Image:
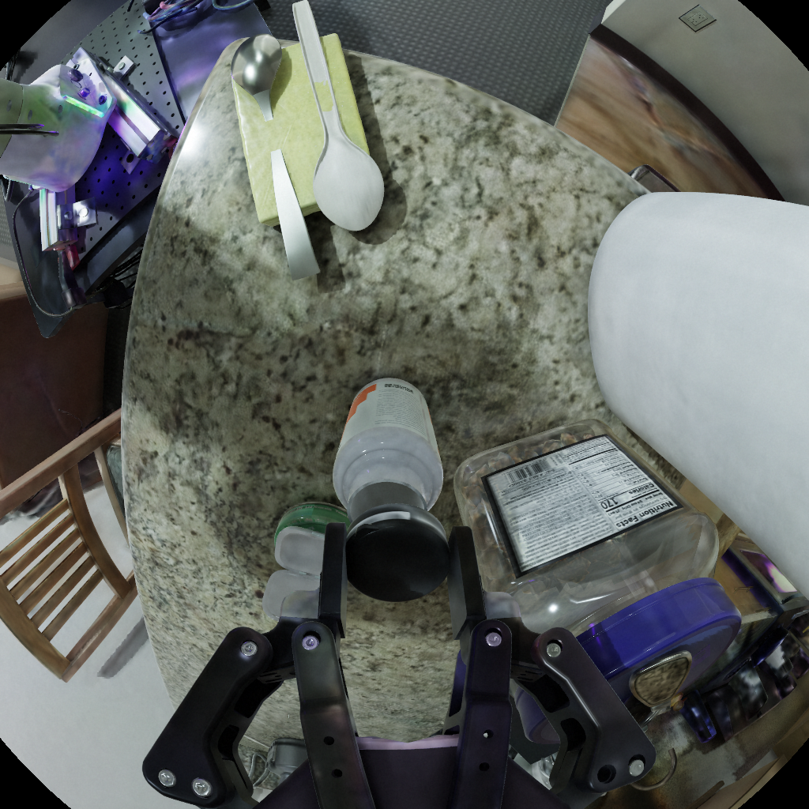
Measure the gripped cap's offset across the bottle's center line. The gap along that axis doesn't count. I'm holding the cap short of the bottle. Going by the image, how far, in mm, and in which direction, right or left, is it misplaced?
3.5 mm, right
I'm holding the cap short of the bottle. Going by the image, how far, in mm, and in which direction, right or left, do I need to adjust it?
3.5 mm, left
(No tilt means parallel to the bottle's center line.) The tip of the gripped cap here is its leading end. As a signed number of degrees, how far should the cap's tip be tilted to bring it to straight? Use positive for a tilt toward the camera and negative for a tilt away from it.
+3.5°
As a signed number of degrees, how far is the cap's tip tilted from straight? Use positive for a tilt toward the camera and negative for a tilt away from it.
-3.5°
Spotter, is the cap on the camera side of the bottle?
No
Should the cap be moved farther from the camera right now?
No
